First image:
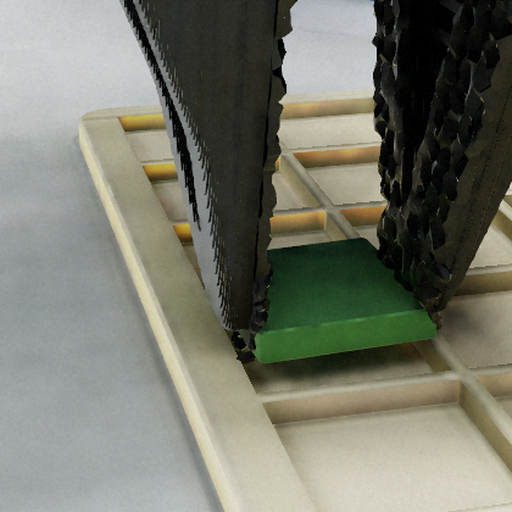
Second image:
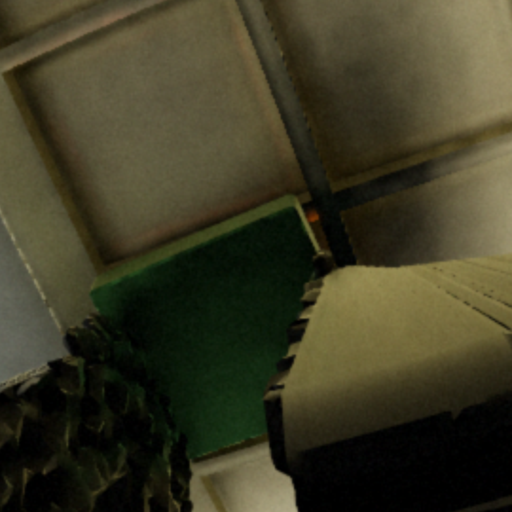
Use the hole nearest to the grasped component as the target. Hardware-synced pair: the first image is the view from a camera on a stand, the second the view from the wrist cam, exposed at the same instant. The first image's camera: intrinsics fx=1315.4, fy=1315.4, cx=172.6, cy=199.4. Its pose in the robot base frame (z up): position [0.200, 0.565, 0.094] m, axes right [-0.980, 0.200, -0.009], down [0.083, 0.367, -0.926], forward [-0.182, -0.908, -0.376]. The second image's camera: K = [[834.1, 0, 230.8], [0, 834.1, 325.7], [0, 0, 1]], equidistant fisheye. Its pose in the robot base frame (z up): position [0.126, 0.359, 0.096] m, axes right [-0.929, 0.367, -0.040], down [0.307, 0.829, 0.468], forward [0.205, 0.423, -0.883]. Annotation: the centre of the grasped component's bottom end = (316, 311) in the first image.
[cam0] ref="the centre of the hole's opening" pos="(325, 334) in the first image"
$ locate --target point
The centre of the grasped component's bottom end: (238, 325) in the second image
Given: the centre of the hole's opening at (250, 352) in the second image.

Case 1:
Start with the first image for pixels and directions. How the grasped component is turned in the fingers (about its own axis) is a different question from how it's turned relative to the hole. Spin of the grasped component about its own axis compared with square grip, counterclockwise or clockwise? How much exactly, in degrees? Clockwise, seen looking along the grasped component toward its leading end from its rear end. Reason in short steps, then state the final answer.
Across its leading end, its midline runs from (231, 323) to (399, 299)
Square in the fingers, that would run from (228, 319) to (402, 302)
So it's rolled about 5° counterclockwise
So: Counterclockwise, 5°
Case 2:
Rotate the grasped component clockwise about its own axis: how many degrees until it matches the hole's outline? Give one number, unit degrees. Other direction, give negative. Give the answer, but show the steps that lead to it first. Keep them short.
Across its leading end, its midline runs from (231, 323) to (399, 299)
Matched to the hole, that would run from (229, 320) to (401, 301)
So it's rolled about 4° counterclockwise
So: +4
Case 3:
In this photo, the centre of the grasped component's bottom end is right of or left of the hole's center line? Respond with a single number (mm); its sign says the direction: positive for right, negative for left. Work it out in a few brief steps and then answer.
Leading end at (316, 311), hole at (325, 334)
Gap along the axis ≈ 1.4 mm
Pushed straight in, it lands at (316, 319)
Its miss has a component of 9.5 px left
Scale that way ≈ 7.01 px/mm
Offset = 9.5 / 7.01 = 1.4 mm
So: -1.4
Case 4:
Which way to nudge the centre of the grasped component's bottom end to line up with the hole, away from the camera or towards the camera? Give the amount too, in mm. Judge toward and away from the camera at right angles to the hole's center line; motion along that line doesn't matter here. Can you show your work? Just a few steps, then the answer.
The first image: leading end at (316, 311), hole at (325, 334)
The second image: leading end at (238, 325), hole at (250, 352)
Let g be the gap along the axis, d the offset away from the first image's camera, and s the offset to the right in the first image
s ≈ -1.4 mm
In the first image it looks 3.3 mm out along the axis: 0.88 g + 0.47 d = 3.3
In the second image it looks -3.1 mm out along the axis: 0.5 g - 0.87 d - 0.07 s = -3.1
Solving: g = 1.4 mm, d = 4.5 mm
So: Towards, 4.5 mm
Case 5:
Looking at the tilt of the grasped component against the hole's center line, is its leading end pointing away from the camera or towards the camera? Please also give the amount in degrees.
0°
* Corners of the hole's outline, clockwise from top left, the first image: (208, 301), (383, 283), (454, 371), (255, 393)
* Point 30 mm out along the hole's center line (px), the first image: (332, 134)
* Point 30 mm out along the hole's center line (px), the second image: (244, 508)
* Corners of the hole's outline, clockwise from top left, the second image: (104, 293), (319, 218), (387, 406), (192, 464)
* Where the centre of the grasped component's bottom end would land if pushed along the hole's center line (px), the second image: (238, 320)
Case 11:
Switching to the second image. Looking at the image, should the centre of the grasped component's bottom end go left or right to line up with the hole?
Right
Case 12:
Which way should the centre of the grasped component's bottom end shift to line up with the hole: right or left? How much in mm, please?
Right, 1.8 mm
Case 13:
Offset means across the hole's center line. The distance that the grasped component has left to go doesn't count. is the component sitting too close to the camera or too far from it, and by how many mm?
too close to the camera, 4.3 mm
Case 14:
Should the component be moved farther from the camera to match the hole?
Yes
